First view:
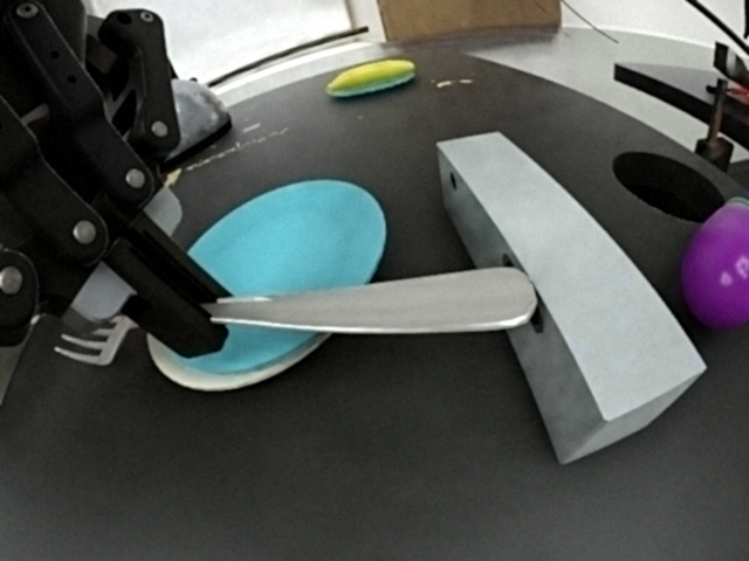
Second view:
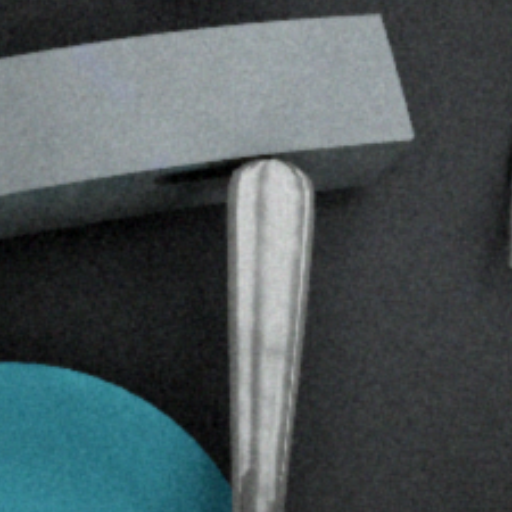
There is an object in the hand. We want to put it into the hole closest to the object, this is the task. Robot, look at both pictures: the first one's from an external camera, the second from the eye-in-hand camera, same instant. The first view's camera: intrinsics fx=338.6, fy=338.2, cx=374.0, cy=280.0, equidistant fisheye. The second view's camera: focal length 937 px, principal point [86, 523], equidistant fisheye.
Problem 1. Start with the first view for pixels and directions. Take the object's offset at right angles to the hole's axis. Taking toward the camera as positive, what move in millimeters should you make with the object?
-12.8 mm
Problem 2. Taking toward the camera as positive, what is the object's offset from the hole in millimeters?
12.8 mm
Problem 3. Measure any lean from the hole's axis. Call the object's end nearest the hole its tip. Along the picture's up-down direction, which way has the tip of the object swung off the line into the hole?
Downward
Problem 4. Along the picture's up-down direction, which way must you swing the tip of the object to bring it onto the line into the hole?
Upward
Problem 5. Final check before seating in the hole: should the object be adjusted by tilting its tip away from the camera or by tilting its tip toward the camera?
It should be adjusted by tilting its tip 10° away from the camera.
